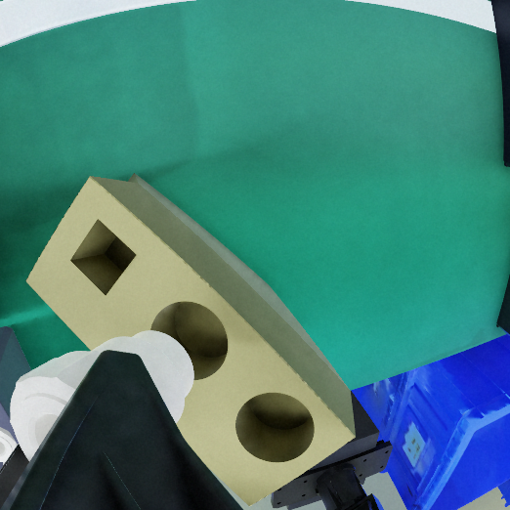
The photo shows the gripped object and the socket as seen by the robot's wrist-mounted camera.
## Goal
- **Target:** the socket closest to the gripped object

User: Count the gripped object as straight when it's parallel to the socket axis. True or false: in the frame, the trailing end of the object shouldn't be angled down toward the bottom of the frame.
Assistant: True
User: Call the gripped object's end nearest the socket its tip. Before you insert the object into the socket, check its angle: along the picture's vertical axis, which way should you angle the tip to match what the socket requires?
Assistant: Down
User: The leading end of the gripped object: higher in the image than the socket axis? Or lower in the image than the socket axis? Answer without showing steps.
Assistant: higher
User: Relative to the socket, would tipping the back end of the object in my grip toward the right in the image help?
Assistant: Yes
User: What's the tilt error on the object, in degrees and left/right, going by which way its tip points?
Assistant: 5° right
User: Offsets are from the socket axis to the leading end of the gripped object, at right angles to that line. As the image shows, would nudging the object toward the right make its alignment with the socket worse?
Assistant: Yes
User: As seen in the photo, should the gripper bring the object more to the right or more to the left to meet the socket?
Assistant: It should bring it more to the left.
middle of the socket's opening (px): (187, 341)
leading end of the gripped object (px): (158, 367)
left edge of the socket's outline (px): (149, 337)
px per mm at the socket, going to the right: 2.0
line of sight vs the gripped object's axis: 38°
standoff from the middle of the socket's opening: 38.6 mm
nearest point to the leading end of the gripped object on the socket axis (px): (154, 371)
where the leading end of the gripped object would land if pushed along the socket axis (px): (191, 338)
